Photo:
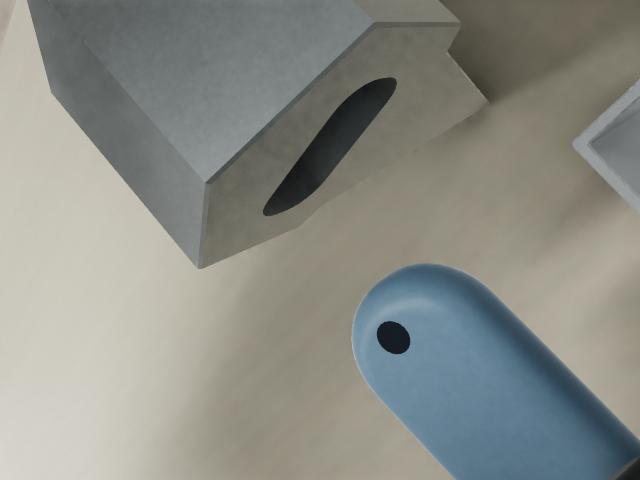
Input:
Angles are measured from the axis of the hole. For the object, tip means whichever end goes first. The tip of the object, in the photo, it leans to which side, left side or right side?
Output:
left

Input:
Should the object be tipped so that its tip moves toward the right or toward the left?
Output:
Its tip should move toward the right.

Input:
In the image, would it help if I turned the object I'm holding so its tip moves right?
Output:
Yes

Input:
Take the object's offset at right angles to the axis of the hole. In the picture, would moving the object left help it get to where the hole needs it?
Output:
No

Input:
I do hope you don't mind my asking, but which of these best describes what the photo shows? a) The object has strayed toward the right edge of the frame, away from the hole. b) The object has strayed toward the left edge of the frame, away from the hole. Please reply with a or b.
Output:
b

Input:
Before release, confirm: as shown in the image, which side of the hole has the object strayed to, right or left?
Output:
Left

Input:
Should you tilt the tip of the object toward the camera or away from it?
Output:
away

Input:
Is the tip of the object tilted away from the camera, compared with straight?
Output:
No

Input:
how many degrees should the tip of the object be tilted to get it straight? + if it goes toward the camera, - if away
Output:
-5°

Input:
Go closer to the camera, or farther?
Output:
Closer.

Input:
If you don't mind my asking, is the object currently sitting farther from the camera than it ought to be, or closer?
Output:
farther

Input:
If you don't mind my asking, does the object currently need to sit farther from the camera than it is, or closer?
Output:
closer
